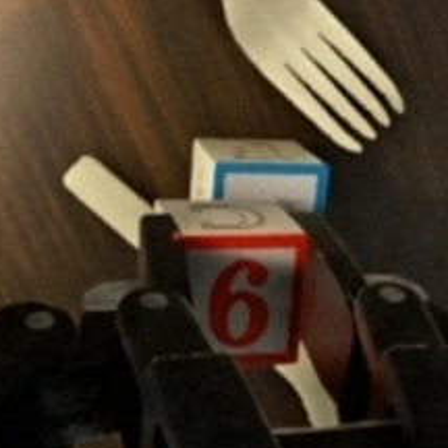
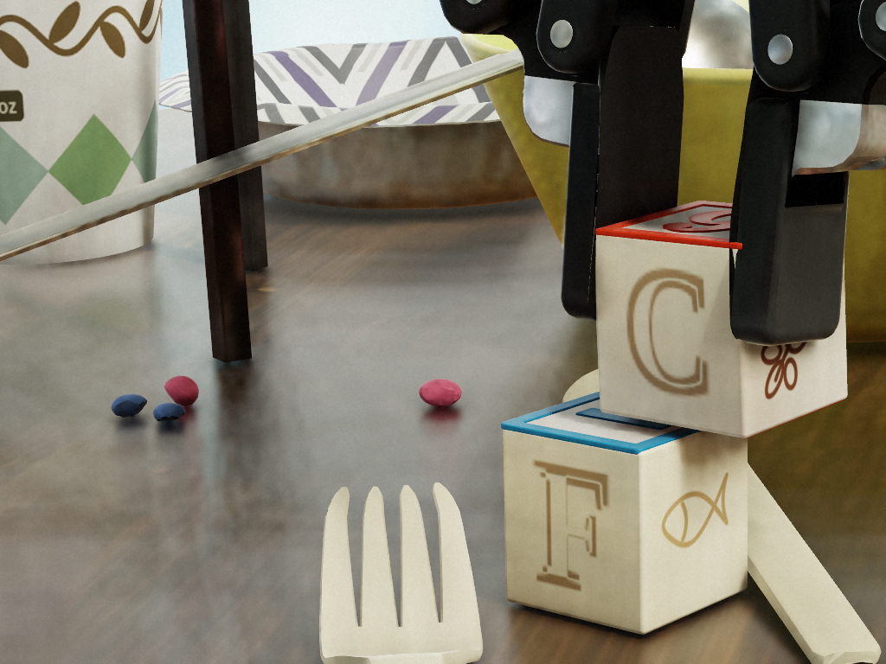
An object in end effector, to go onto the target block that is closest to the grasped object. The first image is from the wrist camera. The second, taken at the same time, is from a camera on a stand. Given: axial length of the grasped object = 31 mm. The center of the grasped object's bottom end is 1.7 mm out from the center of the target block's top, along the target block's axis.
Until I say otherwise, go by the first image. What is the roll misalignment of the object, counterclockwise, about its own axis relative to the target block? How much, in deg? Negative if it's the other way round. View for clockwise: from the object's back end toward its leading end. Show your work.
Across its leading end, its midline runs from (153, 258) to (269, 257)
Matched to the target block, that would run from (153, 257) to (269, 258)
So it's rolled about 1° counterclockwise
So: 1

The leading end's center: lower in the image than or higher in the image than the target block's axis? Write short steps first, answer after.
Leading end at (212, 257), target block at (267, 220)
Gap along the axis ≈ 1.7 mm
Pushed straight on, it lands at (211, 255)
Its miss has a component of 35.2 px down in the image
Scale that way ≈ 3.93 px/mm
Offset = 35.2 / 3.93 = 9.0 mm
So: Lower

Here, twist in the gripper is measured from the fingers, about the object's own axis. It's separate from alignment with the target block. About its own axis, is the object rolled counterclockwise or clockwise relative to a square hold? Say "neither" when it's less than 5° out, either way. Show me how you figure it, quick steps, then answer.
Across its leading end, its midline runs from (153, 258) to (269, 257)
Square in the fingers, that would run from (153, 258) to (269, 257)
So it's rolled about 0°
So: neither
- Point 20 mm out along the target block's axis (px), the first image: (287, 244)
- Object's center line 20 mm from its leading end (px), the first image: (226, 286)
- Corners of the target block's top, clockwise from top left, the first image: (211, 161), (329, 164), (319, 274), (204, 274)
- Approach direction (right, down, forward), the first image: [0.00, -0.22, 0.98]
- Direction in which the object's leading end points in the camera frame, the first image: [0.00, -0.22, 0.98]
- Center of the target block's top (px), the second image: (623, 416)
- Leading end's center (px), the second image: (724, 406)
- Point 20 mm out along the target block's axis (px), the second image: (621, 296)
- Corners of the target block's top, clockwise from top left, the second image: (497, 422), (605, 385), (748, 411), (643, 451)
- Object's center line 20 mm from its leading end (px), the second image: (723, 285)
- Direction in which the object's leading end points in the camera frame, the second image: [0.03, 0.97, 0.23]
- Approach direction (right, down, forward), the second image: [0.03, 0.97, 0.23]
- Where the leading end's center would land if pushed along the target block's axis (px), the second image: (724, 416)
